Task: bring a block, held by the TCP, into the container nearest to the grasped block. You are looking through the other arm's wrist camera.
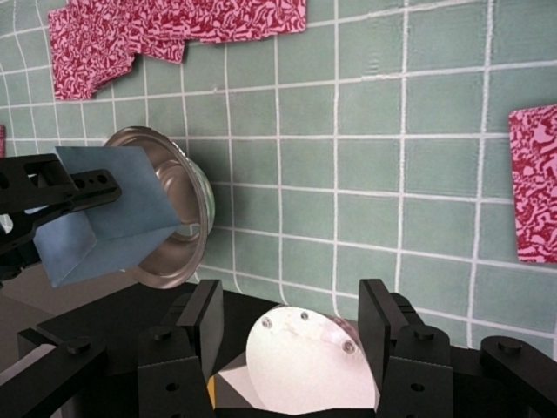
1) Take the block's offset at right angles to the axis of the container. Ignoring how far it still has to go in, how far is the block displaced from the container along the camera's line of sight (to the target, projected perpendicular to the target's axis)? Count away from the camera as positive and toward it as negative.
-8.1 mm

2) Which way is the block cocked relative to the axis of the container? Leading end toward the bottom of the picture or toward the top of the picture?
down

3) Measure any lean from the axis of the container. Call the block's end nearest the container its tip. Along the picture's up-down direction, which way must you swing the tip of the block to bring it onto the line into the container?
Upward

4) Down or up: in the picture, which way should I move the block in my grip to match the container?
down

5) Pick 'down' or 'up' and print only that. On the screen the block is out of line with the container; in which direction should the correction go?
down

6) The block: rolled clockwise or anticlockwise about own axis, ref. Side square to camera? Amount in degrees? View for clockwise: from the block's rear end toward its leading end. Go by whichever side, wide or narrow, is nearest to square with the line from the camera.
anticlockwise, 27 deg

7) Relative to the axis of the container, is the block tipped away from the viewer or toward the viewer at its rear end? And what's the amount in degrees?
away, 1 deg

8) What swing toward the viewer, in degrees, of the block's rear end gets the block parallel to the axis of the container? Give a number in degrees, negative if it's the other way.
1
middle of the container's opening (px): [144, 210]
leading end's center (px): [139, 207]
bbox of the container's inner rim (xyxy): [93, 129, 205, 285]
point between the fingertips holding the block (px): [88, 213]
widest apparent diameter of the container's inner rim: 160 px
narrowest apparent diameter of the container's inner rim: 107 px
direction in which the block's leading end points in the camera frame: [0.56, -0.11, 0.82]
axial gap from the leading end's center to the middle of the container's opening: 11.4 mm
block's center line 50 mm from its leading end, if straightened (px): [81, 221]
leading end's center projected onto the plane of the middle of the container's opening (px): [150, 205]
